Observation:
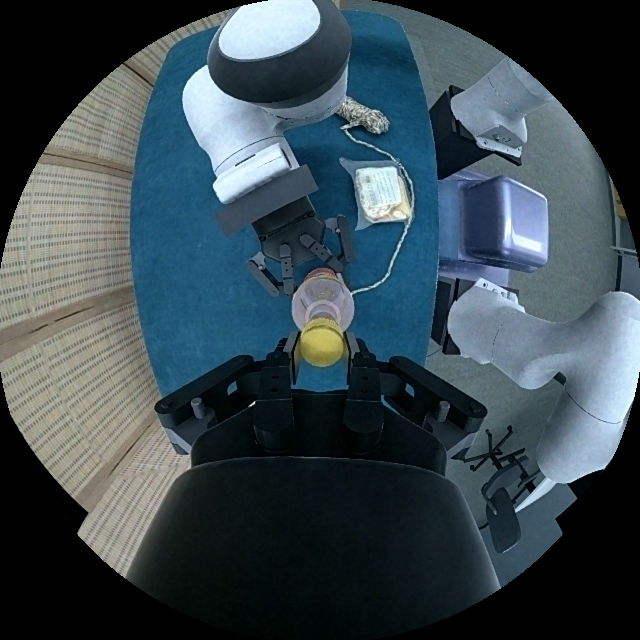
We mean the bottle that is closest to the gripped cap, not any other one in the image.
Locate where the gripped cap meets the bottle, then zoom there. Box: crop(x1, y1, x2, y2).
crop(290, 290, 390, 390)
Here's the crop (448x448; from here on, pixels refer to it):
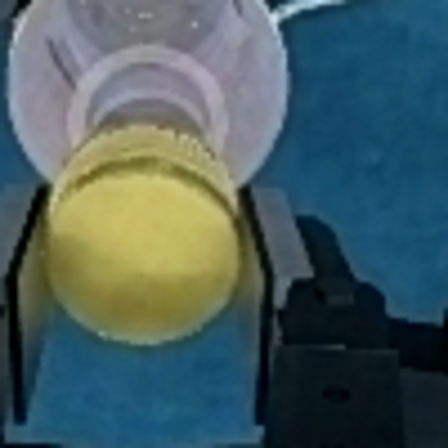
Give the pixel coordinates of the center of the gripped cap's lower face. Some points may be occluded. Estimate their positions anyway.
(143, 208)
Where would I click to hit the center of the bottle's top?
(148, 154)
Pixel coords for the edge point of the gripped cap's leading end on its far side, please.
(141, 291)
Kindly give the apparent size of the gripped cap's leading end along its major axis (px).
185 px
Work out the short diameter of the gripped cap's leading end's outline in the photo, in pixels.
171 px
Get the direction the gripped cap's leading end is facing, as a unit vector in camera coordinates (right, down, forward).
[0.01, -0.30, 0.95]
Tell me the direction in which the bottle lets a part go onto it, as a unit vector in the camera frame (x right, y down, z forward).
[0.02, -0.29, 0.96]
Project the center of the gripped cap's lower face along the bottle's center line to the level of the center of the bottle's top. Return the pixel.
(145, 166)
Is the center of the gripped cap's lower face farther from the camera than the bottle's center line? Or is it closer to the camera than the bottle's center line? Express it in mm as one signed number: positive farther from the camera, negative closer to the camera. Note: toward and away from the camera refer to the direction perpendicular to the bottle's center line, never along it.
2.3
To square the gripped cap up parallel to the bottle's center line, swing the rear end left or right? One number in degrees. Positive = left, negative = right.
0
